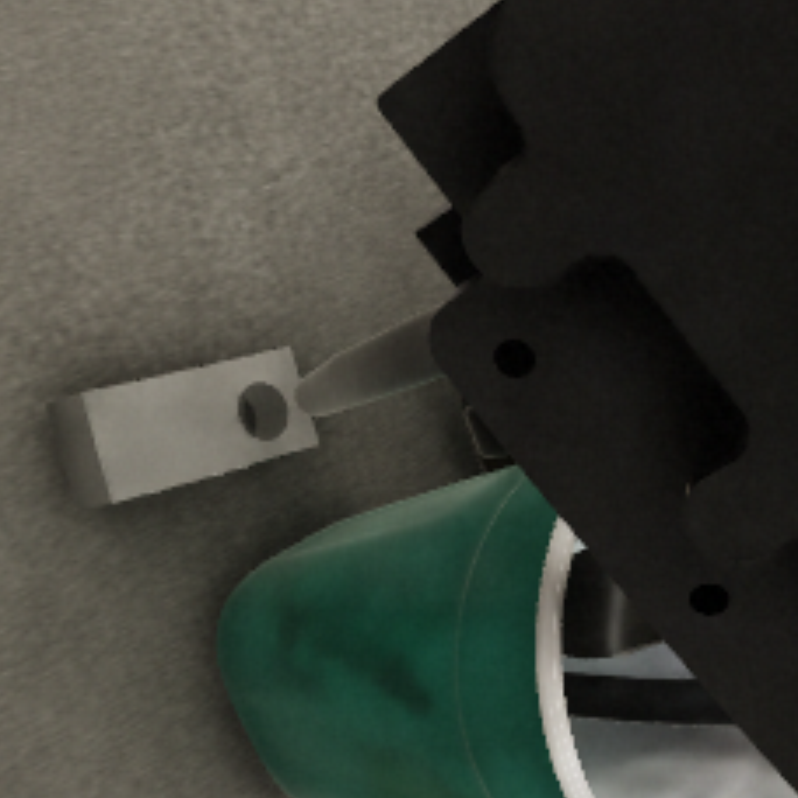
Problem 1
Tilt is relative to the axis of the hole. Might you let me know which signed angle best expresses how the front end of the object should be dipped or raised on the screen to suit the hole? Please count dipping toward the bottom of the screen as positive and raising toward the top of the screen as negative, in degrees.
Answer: -4°
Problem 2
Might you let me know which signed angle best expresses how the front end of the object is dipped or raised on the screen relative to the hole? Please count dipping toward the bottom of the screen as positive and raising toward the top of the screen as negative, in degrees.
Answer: +4°
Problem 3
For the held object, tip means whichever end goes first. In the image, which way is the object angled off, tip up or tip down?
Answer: Tip down
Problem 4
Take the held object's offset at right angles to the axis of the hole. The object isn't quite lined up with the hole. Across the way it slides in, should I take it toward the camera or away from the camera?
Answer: toward
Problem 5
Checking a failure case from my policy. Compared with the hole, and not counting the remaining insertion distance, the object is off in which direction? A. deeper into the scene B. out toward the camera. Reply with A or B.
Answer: A
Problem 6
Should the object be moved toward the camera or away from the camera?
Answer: toward the camera
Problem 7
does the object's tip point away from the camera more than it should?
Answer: yes
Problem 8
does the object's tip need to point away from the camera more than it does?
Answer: no
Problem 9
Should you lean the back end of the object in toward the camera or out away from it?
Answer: away
